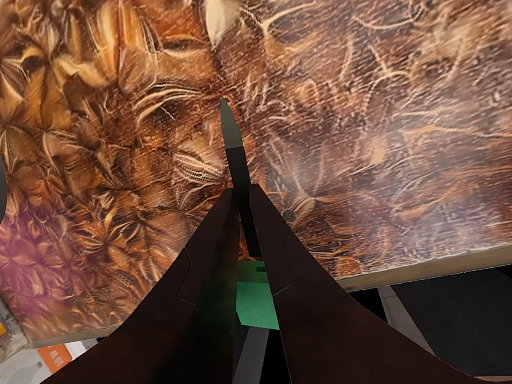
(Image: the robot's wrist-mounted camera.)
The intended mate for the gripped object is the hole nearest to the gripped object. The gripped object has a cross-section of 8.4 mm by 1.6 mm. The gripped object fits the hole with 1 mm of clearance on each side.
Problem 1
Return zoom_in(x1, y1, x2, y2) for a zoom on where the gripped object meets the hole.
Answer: zoom_in(210, 210, 310, 310)
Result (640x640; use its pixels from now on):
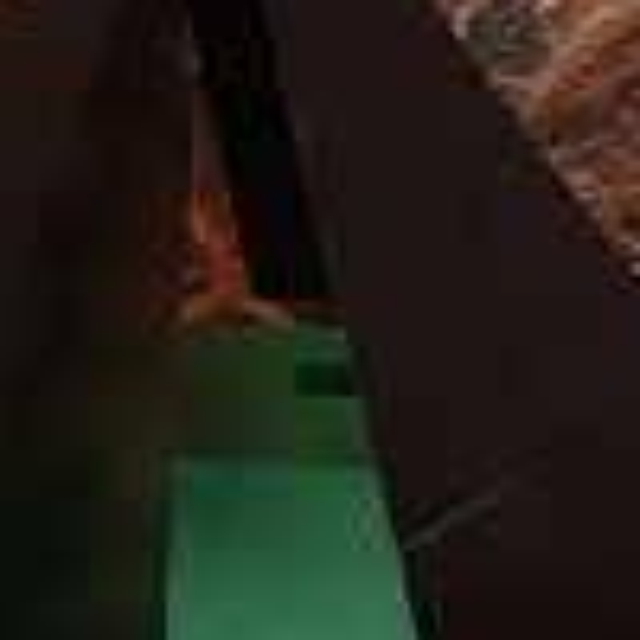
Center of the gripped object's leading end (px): [301, 296]
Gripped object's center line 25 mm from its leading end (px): [250, 48]
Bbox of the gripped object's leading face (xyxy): [254, 288, 349, 304]
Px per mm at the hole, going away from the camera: 8.6
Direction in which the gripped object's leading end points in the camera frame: [0.16, 0.91, 0.38]
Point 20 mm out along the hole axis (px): [309, 200]
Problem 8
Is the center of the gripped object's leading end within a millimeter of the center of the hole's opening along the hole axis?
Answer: No
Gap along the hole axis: 10.2 mm
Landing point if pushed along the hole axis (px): [323, 383]
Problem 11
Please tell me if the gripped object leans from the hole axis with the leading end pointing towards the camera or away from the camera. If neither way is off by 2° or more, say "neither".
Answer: neither
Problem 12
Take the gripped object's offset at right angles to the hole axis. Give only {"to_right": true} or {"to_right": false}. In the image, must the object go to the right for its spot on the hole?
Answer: {"to_right": true}
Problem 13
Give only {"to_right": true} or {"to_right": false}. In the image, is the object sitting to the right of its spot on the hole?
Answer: {"to_right": false}
